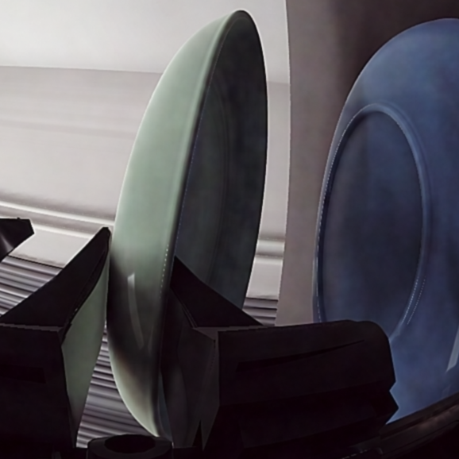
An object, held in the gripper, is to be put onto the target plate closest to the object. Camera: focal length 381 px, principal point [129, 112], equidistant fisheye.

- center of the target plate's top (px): [355, 236]
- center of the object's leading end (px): [240, 231]
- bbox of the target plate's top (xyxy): [316, 104, 424, 367]
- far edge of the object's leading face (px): [258, 234]
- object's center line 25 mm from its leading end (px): [189, 224]
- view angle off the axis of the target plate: 67°
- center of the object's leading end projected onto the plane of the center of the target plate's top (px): [346, 237]
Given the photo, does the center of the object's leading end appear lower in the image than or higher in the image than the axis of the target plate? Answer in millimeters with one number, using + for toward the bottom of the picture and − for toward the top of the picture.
0.6
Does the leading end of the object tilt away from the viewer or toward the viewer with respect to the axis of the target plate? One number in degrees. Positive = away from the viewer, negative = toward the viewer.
-14
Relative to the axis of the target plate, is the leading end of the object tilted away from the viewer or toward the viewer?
toward
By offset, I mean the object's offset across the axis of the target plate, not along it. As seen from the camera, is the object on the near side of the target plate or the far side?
far
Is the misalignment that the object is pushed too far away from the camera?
Yes
